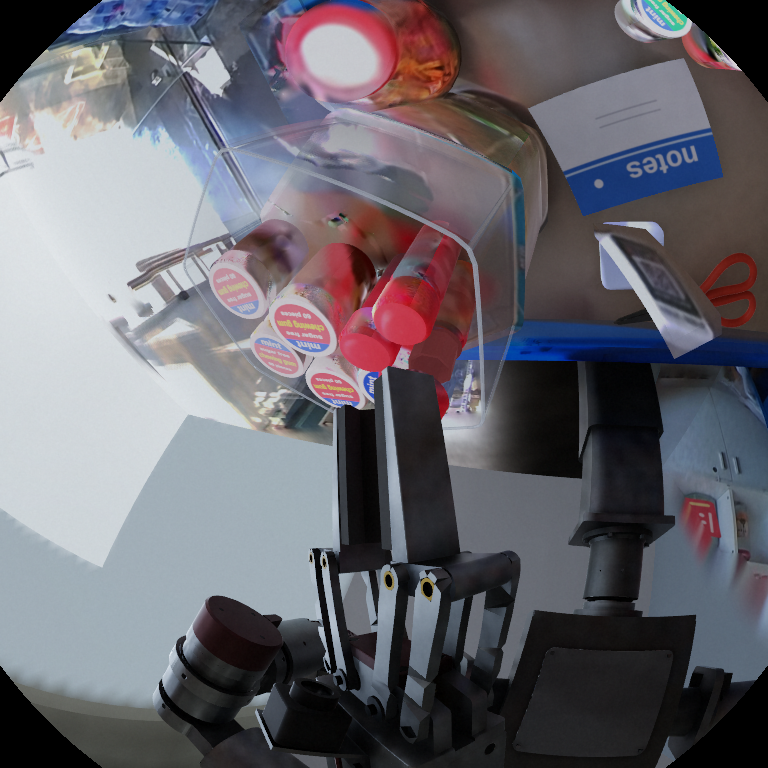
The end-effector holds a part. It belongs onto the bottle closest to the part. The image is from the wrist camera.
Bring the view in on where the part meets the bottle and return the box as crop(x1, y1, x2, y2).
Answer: crop(370, 320, 490, 440)
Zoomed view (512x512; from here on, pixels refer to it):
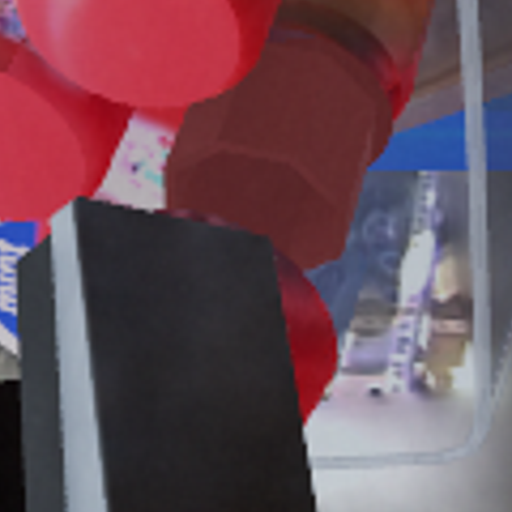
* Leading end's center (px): [216, 314]
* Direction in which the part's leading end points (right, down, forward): [0.50, -0.61, 0.61]
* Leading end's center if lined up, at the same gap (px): [213, 326]
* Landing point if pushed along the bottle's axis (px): [255, 200]
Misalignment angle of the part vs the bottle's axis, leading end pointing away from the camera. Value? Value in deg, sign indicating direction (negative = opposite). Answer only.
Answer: 7
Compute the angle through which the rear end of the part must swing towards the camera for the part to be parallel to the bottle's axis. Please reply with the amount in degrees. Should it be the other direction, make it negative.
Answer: -7
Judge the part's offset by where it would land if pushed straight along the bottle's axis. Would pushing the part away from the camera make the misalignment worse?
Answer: No
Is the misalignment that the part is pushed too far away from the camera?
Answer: No
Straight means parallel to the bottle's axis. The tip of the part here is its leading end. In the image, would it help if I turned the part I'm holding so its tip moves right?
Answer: No
